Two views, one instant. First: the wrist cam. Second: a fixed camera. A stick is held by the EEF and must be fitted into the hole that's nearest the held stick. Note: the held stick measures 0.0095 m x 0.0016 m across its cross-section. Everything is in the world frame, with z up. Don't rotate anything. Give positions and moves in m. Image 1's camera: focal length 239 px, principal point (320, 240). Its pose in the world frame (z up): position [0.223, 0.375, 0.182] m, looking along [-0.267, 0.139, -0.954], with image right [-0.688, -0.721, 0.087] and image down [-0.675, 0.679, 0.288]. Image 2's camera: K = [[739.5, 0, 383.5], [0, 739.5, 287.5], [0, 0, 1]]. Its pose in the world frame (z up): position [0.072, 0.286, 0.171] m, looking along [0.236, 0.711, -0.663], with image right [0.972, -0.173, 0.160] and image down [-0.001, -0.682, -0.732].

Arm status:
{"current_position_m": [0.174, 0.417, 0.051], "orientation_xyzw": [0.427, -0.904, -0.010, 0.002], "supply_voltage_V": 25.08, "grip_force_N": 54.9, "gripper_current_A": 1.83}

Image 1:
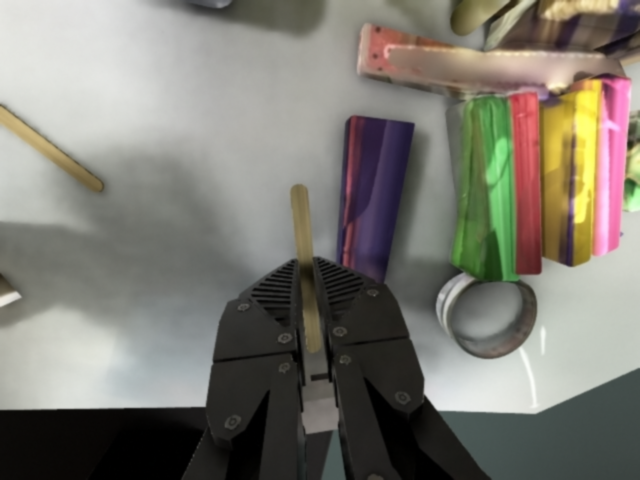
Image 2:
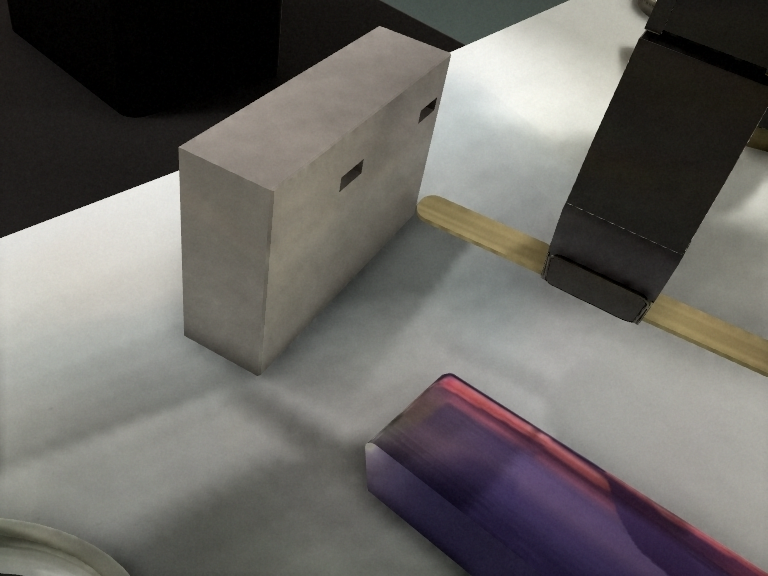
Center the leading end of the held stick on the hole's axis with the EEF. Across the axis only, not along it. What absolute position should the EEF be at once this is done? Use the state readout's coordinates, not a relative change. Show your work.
Now at [0.174, 0.417, 0.051]
Move by [-0.001, -0.001, 0.000]
x: 0.174 - 0.001 = 0.173
y: 0.417 - 0.001 = 0.416
z: 0.051 + 0.000 = 0.051
Answer: [0.173, 0.416, 0.051]
